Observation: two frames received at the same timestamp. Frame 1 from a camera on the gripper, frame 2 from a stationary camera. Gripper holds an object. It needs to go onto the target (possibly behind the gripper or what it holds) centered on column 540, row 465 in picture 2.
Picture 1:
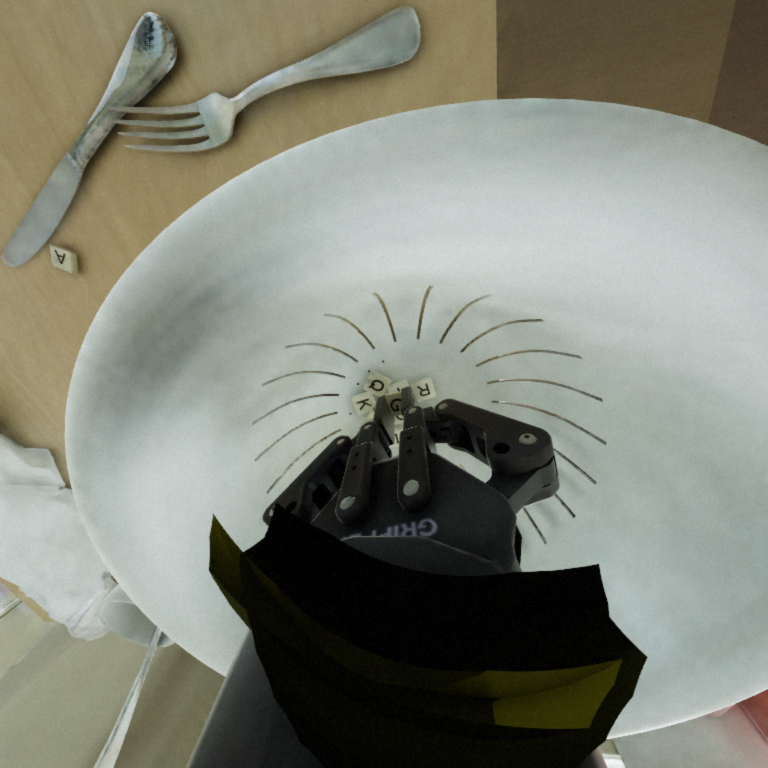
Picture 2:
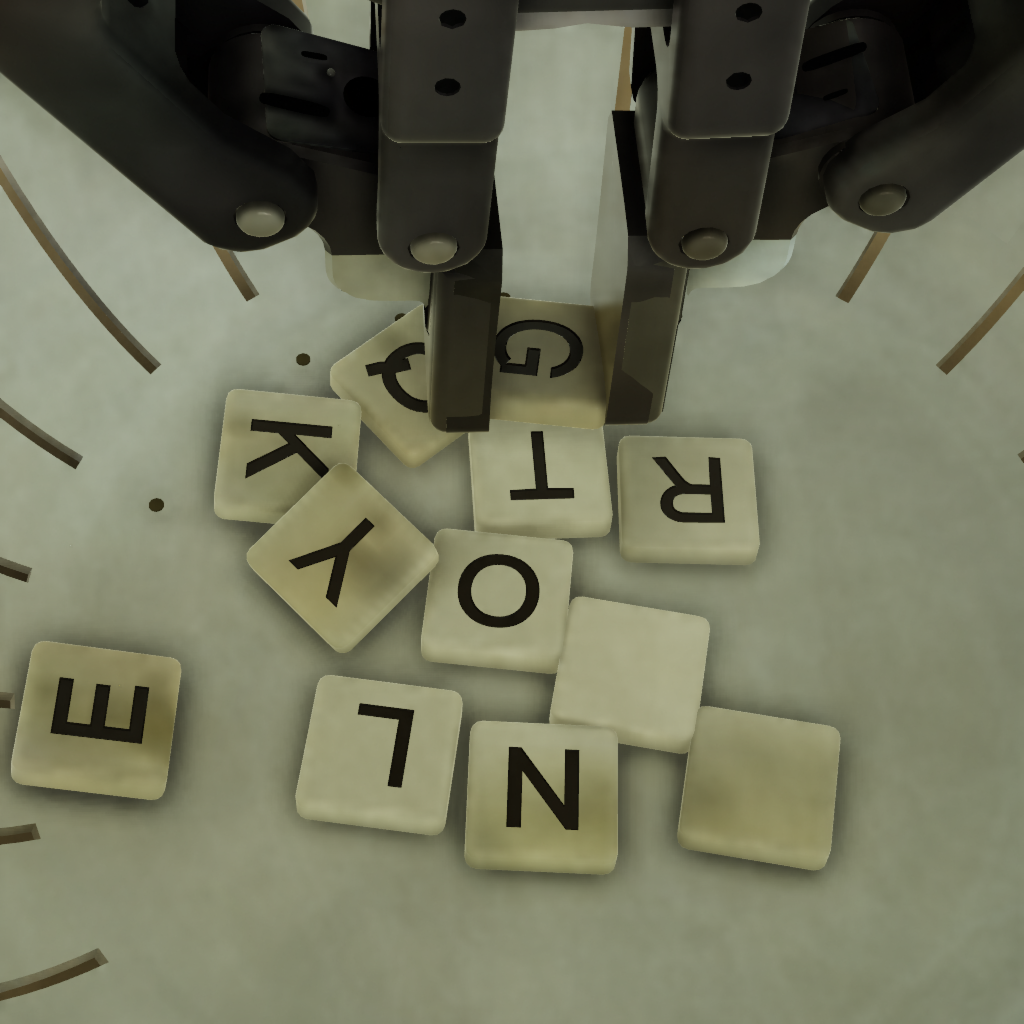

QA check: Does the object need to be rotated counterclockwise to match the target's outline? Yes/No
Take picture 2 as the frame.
Yes

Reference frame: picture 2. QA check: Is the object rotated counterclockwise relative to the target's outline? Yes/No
No

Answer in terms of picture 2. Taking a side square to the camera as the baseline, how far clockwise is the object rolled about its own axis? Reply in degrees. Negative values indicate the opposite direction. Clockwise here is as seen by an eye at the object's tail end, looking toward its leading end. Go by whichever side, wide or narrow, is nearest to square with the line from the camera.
3

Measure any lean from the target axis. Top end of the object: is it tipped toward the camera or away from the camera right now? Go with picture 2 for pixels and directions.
away

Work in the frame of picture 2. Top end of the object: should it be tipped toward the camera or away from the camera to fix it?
toward

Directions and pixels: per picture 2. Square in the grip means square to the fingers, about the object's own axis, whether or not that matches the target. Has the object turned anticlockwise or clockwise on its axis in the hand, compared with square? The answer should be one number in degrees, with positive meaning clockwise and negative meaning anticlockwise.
10

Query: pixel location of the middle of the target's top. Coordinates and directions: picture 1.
(400, 393)

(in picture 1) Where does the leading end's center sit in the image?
(398, 402)

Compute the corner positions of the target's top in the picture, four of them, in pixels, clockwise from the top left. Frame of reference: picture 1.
(386, 388), (406, 380), (414, 399), (394, 405)

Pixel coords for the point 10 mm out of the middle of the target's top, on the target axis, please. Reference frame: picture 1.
(400, 398)

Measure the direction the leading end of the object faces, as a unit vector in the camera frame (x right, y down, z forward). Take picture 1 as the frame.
[0.13, -0.22, 0.97]

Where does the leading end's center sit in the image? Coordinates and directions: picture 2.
(537, 373)

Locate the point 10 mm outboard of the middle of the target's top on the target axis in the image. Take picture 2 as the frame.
(544, 422)

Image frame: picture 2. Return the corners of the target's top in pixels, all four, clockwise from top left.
(467, 411), (602, 408), (614, 520), (475, 524)

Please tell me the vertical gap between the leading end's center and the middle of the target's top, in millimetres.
20.0 mm

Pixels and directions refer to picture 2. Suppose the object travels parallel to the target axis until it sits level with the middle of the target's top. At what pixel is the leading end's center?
(529, 461)

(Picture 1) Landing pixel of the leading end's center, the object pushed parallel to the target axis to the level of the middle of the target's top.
(398, 393)

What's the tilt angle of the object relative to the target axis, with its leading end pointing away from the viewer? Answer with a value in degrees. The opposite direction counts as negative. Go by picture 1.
7

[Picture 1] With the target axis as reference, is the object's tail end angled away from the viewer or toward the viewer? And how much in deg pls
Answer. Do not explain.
Toward, 7°
